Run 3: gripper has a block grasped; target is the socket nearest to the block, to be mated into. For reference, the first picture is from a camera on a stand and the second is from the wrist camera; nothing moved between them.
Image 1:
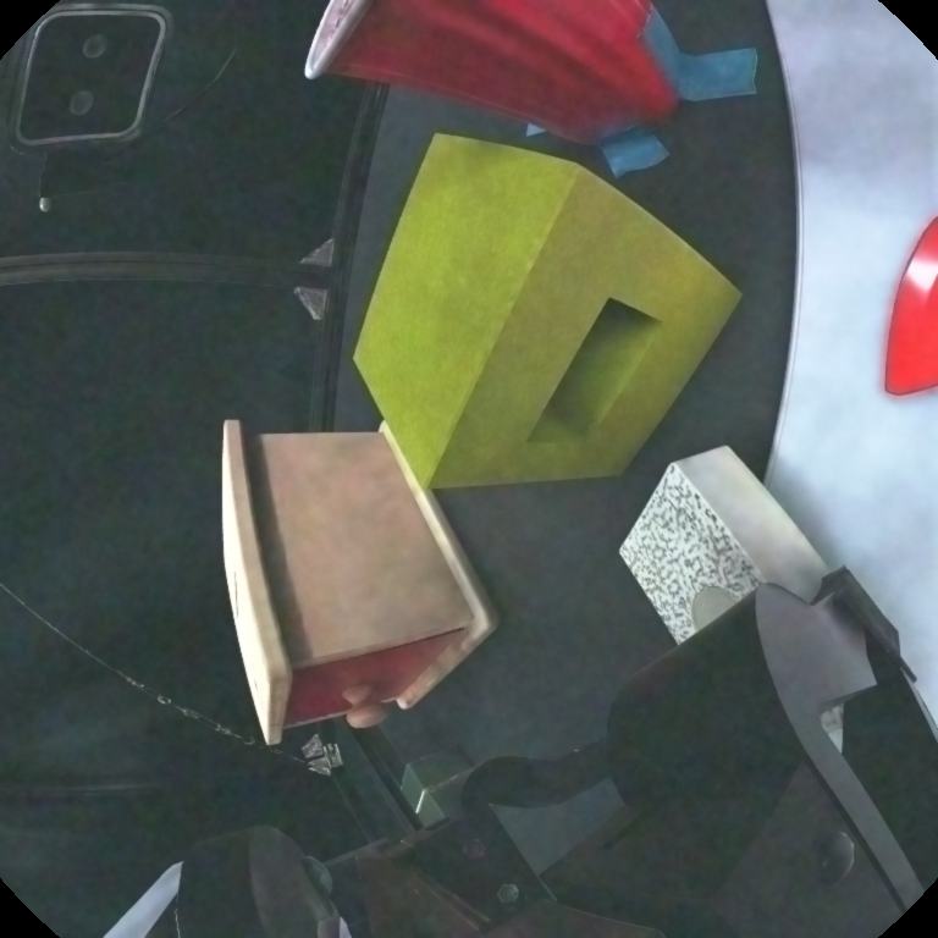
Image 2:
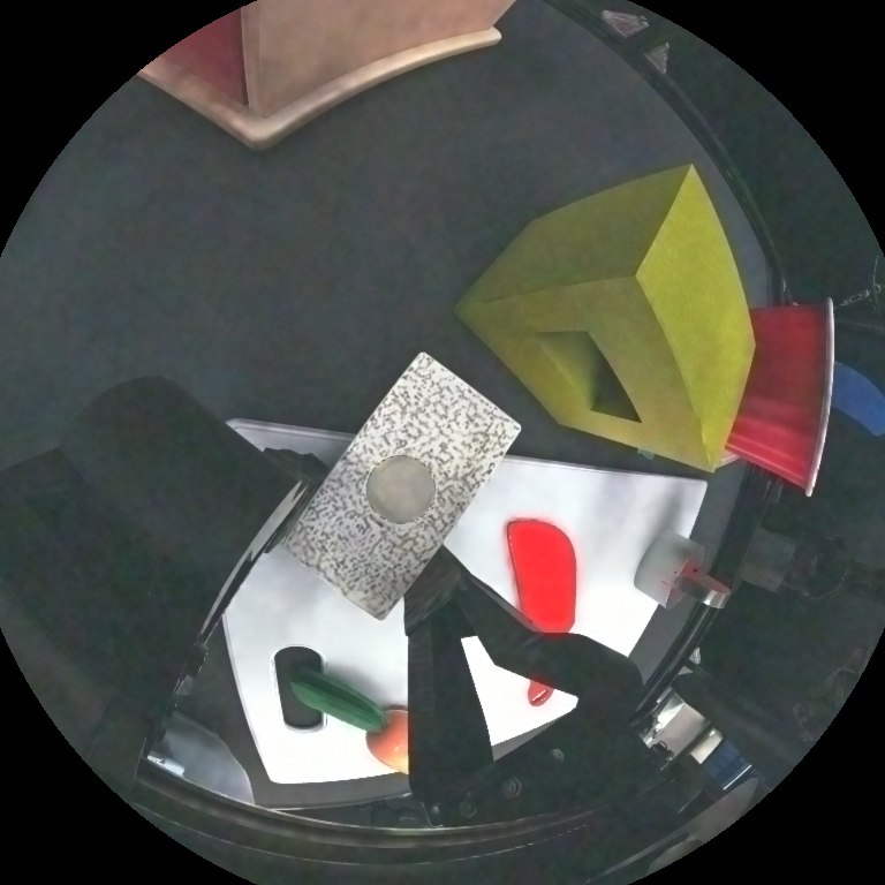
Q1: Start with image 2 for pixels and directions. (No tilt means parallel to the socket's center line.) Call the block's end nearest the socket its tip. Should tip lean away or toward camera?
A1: toward

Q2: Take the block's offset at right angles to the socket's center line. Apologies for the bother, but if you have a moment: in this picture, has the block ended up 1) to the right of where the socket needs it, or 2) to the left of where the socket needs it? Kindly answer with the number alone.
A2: 2

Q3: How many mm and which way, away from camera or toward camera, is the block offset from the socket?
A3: 11 mm away from the camera.

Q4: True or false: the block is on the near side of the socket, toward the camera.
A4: False

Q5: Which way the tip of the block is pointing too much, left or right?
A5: It points too much to the left.
